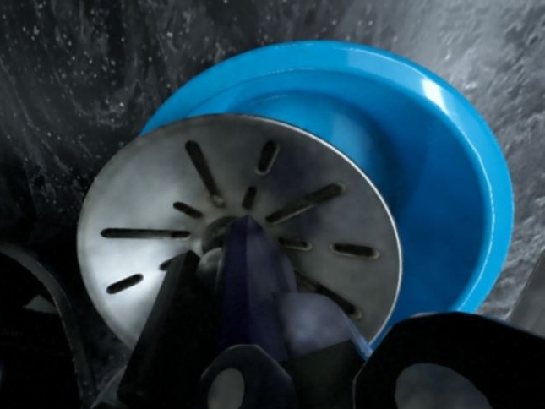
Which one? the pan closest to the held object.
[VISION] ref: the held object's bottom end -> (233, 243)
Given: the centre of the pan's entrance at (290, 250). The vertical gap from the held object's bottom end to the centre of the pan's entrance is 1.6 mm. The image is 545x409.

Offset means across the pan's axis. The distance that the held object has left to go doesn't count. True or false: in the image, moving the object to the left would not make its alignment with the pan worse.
False

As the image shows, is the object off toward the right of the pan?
No

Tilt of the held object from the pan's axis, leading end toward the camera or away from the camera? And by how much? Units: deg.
0°

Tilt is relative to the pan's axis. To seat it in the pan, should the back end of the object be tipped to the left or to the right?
left

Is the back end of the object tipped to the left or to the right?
right

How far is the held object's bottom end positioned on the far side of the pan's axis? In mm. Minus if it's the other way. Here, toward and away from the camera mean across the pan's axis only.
-1.8

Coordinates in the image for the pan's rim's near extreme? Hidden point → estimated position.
(305, 68)

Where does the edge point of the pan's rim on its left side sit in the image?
(134, 238)

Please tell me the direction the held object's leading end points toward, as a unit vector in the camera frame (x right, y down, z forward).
[0.14, -0.33, 0.93]

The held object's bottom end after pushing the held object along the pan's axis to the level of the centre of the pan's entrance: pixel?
(234, 241)
